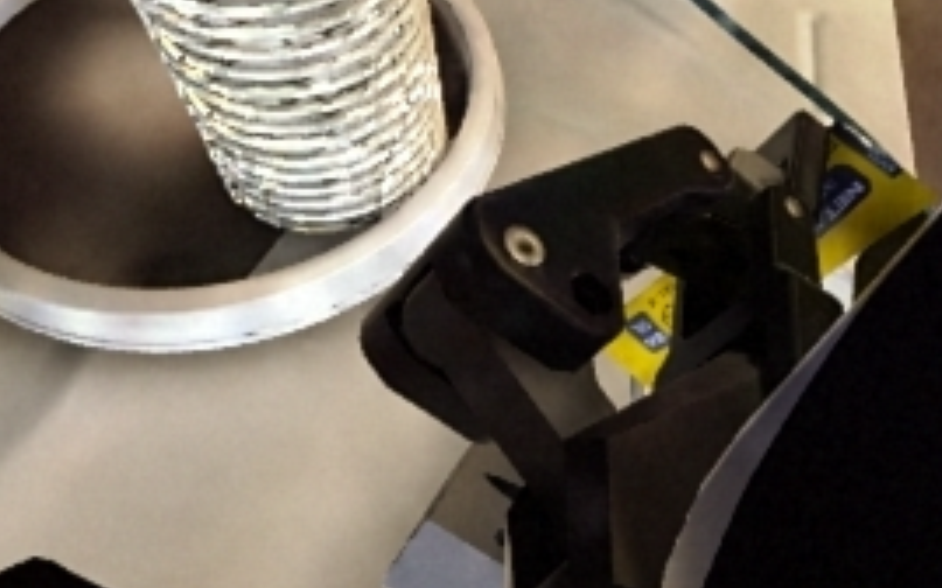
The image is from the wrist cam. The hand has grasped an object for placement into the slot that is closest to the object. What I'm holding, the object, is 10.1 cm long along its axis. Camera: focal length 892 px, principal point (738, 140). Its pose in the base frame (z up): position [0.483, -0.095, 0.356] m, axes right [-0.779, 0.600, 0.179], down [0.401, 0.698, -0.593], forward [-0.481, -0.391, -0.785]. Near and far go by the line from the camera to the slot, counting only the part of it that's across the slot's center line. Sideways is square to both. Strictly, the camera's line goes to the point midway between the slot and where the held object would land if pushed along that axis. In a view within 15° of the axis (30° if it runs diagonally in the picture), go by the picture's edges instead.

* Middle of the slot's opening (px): (524, 498)
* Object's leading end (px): (626, 369)
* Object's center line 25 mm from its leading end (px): (682, 324)
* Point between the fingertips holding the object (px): (844, 192)
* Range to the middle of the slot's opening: 30.5 cm
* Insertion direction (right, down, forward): [-0.54, 0.71, 0.45]
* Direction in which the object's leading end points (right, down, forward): [-0.65, 0.59, 0.48]
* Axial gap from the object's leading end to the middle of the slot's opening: 67.8 mm
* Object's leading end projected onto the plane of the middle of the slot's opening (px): (519, 501)
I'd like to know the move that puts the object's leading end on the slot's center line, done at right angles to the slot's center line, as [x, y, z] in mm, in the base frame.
[-1.7, 0.1, -1.0]
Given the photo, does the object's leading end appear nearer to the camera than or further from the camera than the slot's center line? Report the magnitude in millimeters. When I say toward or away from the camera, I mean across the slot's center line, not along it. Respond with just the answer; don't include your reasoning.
Nearer, 1.8 mm
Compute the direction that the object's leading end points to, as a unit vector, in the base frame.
[0.51, -0.16, -0.84]
